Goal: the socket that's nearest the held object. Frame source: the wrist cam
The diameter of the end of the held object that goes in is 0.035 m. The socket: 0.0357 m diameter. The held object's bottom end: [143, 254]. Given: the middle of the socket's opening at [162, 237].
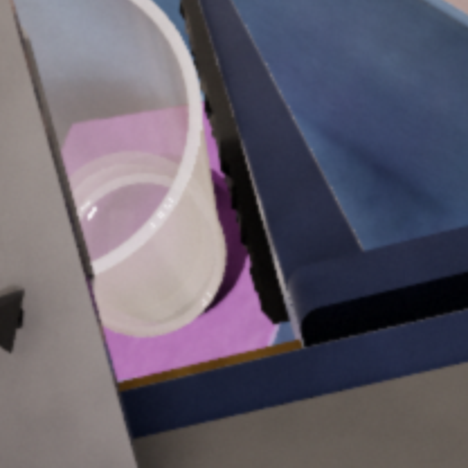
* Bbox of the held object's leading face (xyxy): [63, 174, 226, 337]
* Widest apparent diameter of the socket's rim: 170 px
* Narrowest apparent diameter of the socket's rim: 168 px
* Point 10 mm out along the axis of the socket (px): [158, 231]
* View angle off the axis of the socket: 8.3°
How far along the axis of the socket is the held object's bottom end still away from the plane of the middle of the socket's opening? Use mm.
Can't tell exactly from nearly end-on: probably 0 to 9 mm. A side view would help.
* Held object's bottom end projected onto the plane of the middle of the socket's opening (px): [145, 256]
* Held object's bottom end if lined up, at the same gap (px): [161, 234]
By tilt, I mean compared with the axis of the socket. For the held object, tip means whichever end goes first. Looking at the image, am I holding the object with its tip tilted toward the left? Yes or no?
No
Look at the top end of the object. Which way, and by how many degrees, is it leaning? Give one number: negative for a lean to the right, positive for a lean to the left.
+2.3°
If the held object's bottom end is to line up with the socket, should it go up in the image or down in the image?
Up
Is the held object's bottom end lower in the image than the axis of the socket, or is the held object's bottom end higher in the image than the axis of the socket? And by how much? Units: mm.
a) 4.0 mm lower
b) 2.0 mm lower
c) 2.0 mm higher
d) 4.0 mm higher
a
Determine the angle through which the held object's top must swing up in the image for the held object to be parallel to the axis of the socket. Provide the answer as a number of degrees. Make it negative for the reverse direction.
-4.2
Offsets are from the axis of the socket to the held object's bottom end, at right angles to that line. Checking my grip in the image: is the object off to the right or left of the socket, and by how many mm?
Left, 3.7 mm
